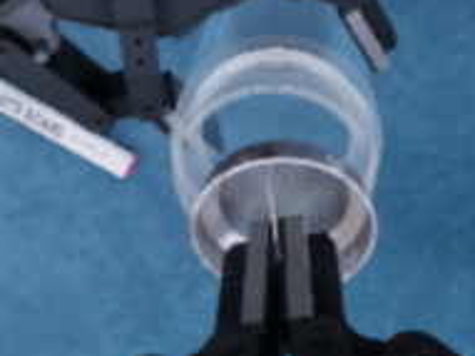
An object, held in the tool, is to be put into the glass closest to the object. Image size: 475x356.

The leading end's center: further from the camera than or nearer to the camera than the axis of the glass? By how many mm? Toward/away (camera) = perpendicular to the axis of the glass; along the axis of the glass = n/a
0 mm
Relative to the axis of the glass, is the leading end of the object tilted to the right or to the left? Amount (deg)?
1 deg left
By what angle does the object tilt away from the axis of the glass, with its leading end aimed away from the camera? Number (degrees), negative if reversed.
-8
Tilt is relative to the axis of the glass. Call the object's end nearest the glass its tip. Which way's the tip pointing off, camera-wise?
Toward the camera.
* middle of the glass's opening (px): [272, 178]
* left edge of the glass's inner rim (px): [182, 173]
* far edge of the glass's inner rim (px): [269, 252]
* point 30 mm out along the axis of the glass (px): [269, 234]
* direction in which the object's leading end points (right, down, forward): [0.06, -0.63, 0.78]
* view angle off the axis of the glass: 30 deg
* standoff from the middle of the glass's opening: 12 mm
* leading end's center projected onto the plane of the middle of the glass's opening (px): [283, 178]
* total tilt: 8 deg
